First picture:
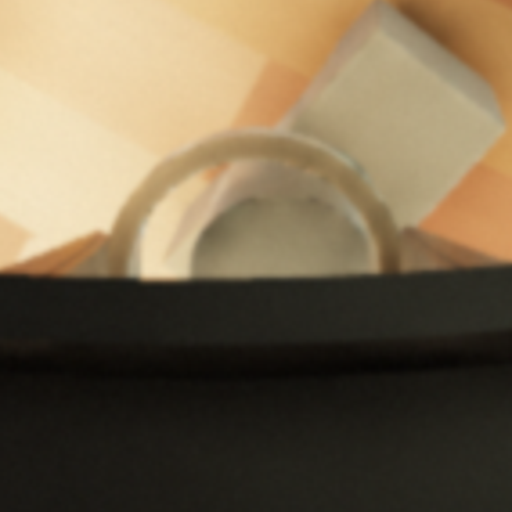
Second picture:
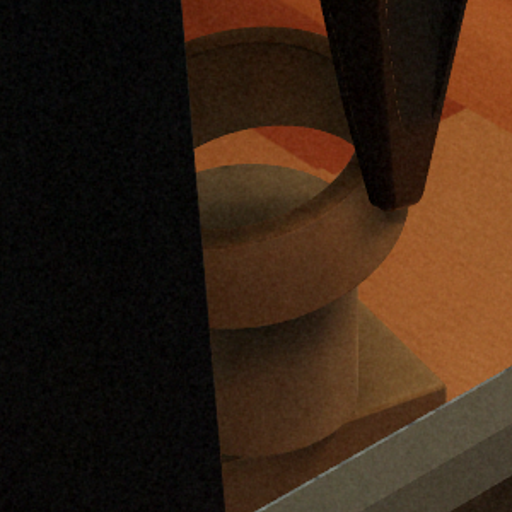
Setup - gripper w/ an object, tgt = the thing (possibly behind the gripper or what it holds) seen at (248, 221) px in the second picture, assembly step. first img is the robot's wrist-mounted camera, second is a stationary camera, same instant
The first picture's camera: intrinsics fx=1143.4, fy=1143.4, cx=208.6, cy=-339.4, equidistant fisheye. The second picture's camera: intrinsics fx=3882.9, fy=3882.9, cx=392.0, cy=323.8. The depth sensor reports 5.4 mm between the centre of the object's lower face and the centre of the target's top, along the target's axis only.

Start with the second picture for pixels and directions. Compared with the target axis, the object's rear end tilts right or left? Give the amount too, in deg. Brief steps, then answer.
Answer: Leading end at (257, 216)
10 mm back along its center line: (242, 161)
If it were straight, that would be at (256, 151)
The difference has a component of 14.5 px left
At about 7.81 px/mm, that's 14.5 / 7.81 = 1.9 mm
Its rear end leans asin(1.9 / 10) = 11° that way, so its leading end points right
=> left, 11°
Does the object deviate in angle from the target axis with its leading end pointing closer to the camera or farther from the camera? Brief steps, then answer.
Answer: If it were straight, the object would be seen about 56° from end-on
It's seen about 46° from end-on
Its rear end leans 56 - 46 = 10° closer to the camera, so its leading end points farther from the camera
=> farther
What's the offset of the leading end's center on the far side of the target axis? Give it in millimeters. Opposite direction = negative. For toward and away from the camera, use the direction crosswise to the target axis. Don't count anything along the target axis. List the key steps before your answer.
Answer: The second picture: leading end at (257, 216), target at (248, 221)
The first picture: leading end at (254, 260), target at (282, 280)
Let g be the gap along the axis, d the offset away from the second picture's camera, and s the offset to the right in the second picture
s ≈ 1.3 mm
In the second picture it looks 0.7 mm out along the axis: 0.83 g + 0.56 d = 0.7
In the first picture it looks -4.6 mm across the axis (right is positive): 0.52 d - 0.85 s = -4.6
Solving: g = 5.4 mm, d = -6.7 mm
=> -6.7
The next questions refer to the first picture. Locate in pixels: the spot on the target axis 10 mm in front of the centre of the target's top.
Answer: (276, 308)
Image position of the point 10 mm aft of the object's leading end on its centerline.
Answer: (254, 272)
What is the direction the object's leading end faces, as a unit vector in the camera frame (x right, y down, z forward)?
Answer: [0.04, 0.34, 0.94]
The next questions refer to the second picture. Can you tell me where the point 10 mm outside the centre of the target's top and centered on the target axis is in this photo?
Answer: (247, 158)
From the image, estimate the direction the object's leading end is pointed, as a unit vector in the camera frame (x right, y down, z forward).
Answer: [0.17, 0.67, 0.72]
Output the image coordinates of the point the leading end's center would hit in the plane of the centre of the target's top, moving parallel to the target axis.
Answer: (258, 250)
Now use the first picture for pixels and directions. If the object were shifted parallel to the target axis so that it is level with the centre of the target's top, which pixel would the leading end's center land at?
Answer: (258, 245)
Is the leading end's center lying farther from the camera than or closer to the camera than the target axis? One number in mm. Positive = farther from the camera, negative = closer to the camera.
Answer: -4.9
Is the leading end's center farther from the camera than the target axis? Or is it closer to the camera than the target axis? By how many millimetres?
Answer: closer, 4.9 mm
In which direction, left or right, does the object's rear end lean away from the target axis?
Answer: right
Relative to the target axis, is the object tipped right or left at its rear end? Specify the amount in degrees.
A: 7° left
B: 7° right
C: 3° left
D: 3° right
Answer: D
